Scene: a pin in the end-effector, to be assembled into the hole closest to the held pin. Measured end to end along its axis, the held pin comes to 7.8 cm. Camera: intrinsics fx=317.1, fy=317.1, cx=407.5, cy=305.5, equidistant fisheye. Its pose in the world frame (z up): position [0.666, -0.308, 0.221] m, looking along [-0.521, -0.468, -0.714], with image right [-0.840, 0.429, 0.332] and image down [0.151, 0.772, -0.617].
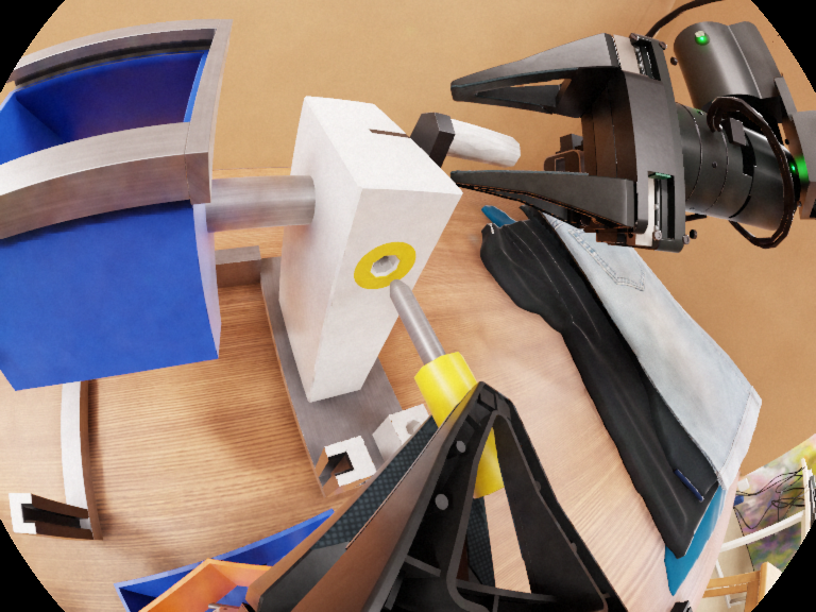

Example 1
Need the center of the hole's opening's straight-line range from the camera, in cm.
12.3 cm
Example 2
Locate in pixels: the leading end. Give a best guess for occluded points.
(394, 282)
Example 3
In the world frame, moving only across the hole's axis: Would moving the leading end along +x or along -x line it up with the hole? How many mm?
-x, 0.1 mm
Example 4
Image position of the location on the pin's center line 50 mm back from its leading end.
(458, 404)
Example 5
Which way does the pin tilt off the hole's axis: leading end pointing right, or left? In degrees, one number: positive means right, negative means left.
1
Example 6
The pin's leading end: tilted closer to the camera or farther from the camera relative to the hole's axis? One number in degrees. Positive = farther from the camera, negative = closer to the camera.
2
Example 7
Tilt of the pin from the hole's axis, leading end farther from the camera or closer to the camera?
Farther
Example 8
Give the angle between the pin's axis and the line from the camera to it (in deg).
55°
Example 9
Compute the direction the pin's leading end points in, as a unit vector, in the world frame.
[-0.04, -1.00, -0.02]
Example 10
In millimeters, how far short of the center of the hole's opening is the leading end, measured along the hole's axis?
8.7 mm
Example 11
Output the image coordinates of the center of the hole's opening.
(385, 266)
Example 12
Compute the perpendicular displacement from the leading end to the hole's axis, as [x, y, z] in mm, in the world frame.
[-0.1, 0.0, -0.5]
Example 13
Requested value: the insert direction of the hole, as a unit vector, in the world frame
[0.00, -1.00, 0.00]
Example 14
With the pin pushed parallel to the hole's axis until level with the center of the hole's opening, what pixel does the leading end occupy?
(385, 265)
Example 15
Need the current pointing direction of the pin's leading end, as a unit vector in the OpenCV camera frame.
[-0.40, -0.77, 0.50]
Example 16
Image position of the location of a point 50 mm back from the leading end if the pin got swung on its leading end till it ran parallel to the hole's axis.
(461, 403)
